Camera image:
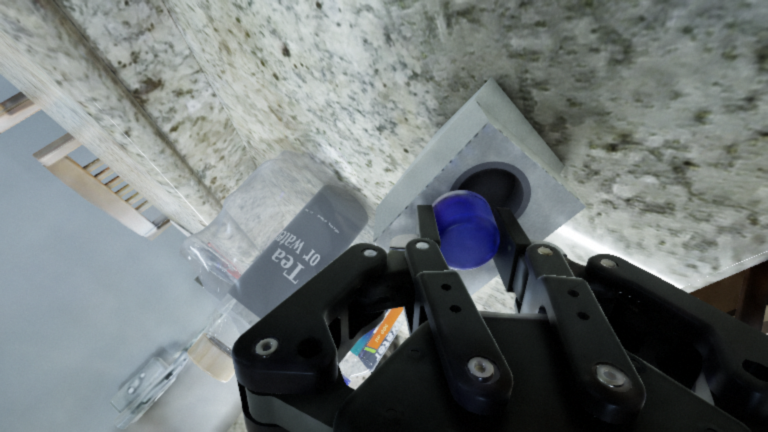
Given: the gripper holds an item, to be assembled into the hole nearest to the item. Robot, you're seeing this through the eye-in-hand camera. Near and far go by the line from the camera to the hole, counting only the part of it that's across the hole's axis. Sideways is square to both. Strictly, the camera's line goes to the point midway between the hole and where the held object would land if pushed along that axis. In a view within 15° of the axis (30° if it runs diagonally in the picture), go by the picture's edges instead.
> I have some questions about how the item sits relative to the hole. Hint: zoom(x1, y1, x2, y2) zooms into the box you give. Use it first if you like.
zoom(350, 60, 570, 280)
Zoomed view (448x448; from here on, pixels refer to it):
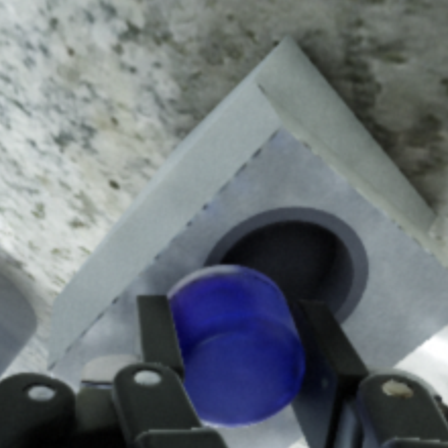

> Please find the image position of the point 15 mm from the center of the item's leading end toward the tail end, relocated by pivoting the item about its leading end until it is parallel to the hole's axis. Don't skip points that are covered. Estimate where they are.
[231, 358]

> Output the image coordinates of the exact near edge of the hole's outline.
[264, 225]

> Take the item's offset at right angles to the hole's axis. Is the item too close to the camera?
No.

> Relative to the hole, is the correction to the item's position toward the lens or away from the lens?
Toward the lens

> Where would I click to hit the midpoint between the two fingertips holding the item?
[223, 336]

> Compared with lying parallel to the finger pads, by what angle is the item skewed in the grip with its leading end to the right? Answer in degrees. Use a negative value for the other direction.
0.1

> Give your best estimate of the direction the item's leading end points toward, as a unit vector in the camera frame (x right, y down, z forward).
[0.05, -0.52, 0.85]

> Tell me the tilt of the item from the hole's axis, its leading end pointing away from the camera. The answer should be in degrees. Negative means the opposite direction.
1.4

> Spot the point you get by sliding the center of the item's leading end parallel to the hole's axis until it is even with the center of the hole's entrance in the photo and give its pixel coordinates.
[219, 313]

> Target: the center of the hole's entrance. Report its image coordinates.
[282, 283]

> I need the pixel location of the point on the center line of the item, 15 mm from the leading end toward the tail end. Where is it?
[230, 357]

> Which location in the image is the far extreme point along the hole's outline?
[299, 335]

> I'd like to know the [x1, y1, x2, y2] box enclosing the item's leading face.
[156, 264, 287, 373]

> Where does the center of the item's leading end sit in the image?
[221, 321]

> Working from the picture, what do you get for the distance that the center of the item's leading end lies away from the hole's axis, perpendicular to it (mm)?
16.4 mm
